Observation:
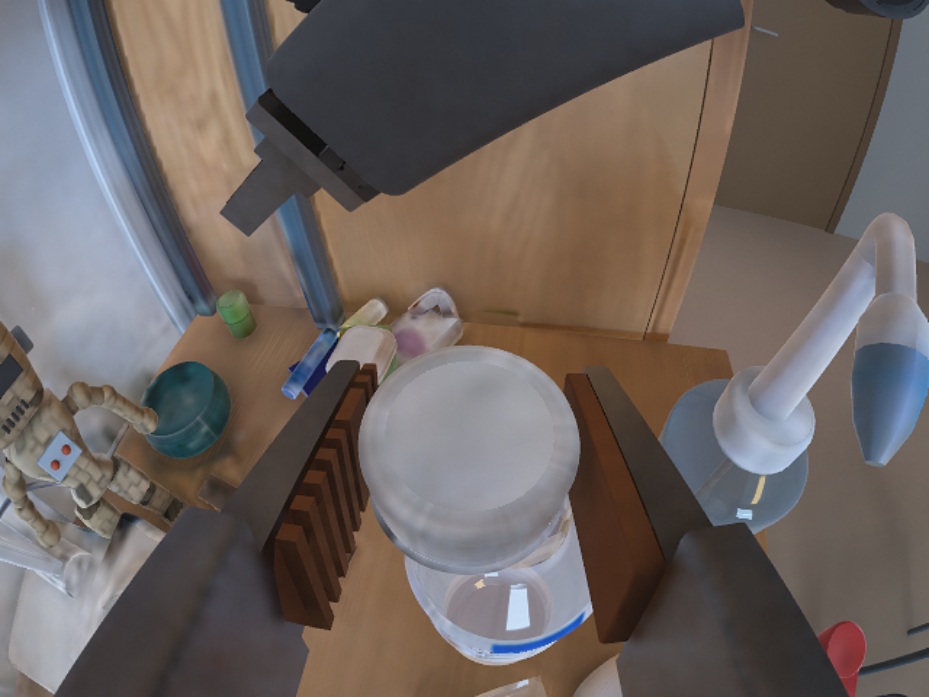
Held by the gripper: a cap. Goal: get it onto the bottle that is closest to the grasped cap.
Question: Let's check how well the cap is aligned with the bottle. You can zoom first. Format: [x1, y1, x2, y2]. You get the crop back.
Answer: [300, 230, 720, 650]
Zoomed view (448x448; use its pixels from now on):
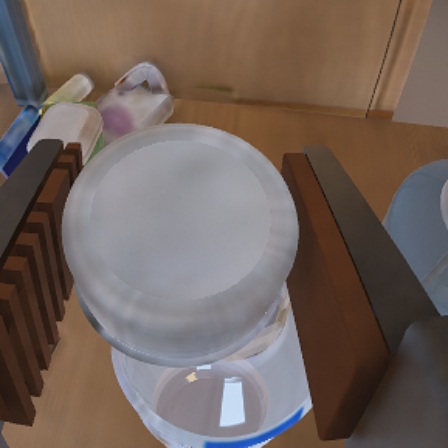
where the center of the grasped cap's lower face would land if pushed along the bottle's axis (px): (182, 314)

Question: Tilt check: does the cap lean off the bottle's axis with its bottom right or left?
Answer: left

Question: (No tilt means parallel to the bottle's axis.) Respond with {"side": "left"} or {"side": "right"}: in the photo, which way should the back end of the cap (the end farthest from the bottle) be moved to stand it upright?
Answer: {"side": "left"}
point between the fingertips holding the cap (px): (181, 189)
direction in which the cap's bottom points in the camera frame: [-0.01, 0.61, 0.79]
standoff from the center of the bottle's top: 21.6 mm

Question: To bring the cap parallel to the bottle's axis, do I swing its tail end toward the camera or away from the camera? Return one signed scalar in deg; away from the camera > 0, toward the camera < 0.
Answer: 4

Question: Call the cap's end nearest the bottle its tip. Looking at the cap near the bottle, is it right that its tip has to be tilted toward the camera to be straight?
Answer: Yes

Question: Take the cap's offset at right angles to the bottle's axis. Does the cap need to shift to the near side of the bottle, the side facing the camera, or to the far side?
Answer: far

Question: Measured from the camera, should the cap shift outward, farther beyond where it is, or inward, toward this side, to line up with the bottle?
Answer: Outward
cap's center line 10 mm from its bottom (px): (179, 238)
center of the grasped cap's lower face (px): (178, 266)
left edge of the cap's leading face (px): (76, 255)
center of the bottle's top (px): (233, 286)
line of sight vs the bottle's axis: 23°
